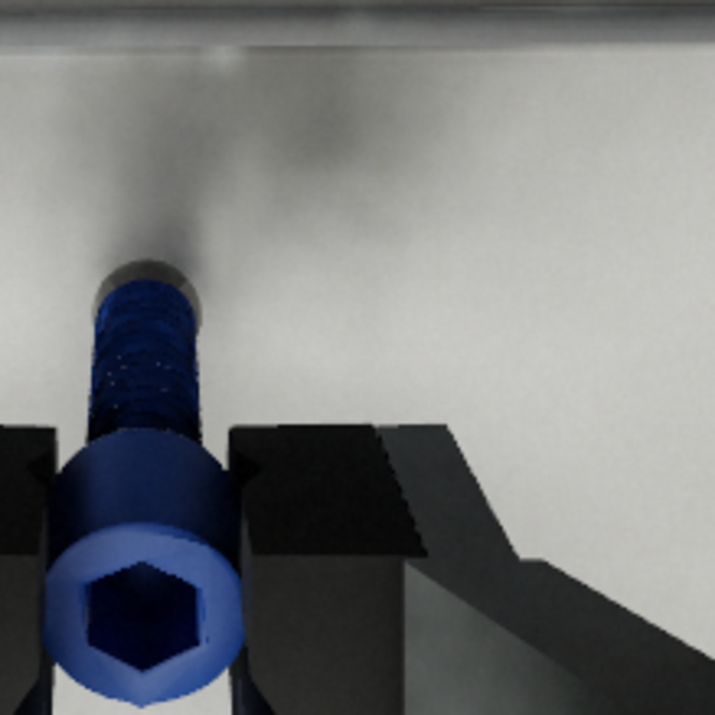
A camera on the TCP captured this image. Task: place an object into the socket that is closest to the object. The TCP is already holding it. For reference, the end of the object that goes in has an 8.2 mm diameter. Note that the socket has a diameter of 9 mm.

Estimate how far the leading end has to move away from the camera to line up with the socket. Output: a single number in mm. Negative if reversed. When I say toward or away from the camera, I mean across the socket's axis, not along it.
0
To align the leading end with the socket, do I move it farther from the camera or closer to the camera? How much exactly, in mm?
0 mm
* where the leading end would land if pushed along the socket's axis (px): [145, 309]
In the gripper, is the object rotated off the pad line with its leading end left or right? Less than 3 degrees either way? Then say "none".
none
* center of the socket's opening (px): [147, 314]
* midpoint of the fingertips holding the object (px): [142, 517]
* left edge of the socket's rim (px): [93, 313]
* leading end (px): [145, 320]
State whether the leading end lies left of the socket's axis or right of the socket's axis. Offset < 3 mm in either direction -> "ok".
ok
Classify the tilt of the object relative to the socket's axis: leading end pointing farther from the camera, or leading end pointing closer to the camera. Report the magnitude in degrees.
closer, 11 degrees
